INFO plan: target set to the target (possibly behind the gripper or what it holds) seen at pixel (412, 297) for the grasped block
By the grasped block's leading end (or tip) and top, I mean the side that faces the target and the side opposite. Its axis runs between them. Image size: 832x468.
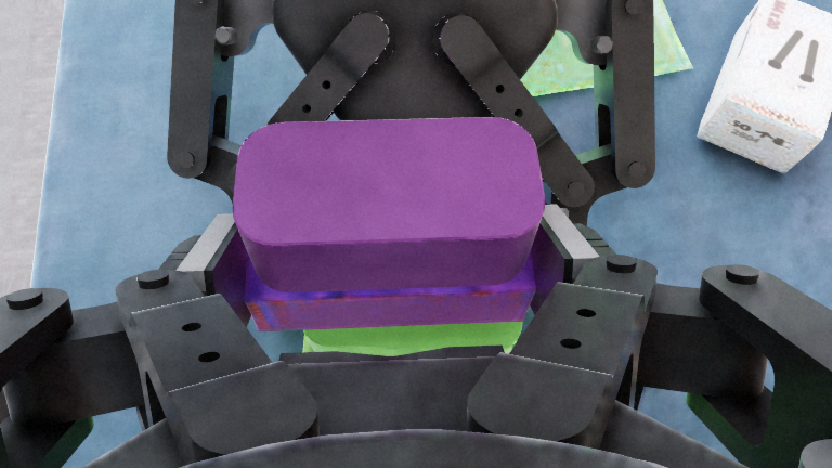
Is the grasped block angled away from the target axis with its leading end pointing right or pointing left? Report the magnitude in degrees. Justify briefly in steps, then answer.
Leading end at x=390, y=268
30 mm back along its center line: x=388, y=206
If it were straight, that would be at x=388, y=219
The difference has a component of 0.7 px right
At about 4.72 px/mm, that's 0.7 / 4.72 = 0.1 mm
Its top leans asin(0.1 / 30) = 0° that way
Final answer: 0°

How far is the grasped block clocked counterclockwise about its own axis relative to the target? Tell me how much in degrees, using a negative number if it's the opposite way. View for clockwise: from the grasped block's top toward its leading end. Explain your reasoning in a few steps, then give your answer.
Across its leading end, its midline runs from x=262, y=272 to x=517, y=264
Matched to the target, that would run from x=262, y=263 to x=518, y=272
So it's rolled about 4° counterclockwise
Final answer: 4

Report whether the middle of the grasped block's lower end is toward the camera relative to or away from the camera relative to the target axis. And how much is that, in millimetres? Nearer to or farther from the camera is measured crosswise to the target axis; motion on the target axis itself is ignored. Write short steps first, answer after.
Leading end at x=390, y=268, target at x=412, y=297
Gap along the axis ≈ 18.2 mm
Pushed straight on, it lands at x=391, y=290
Its miss has a component of 6.8 px away from the camera
Scale that way ≈ 3.48 px/mm
Offset = 6.8 / 3.48 = 2.0 mm
Final answer: away, 2.0 mm

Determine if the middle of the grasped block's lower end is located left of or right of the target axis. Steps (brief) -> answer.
Leading end at x=390, y=268, target at x=412, y=297
Gap along the axis ≈ 18.2 mm
Pushed straight on, it lands at x=391, y=290
Its miss has a component of 21.1 px left
Scale that way ≈ 3.64 px/mm
Offset = 21.1 / 3.64 = 5.8 mm
Final answer: left

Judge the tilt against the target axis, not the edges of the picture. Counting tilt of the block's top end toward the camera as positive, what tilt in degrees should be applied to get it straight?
6°

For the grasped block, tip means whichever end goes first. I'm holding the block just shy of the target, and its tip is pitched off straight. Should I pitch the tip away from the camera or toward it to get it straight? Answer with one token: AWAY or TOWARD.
AWAY
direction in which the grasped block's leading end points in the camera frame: [-0.02, 0.48, 0.88]
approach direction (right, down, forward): [-0.02, 0.39, 0.92]
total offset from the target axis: 6.1 mm
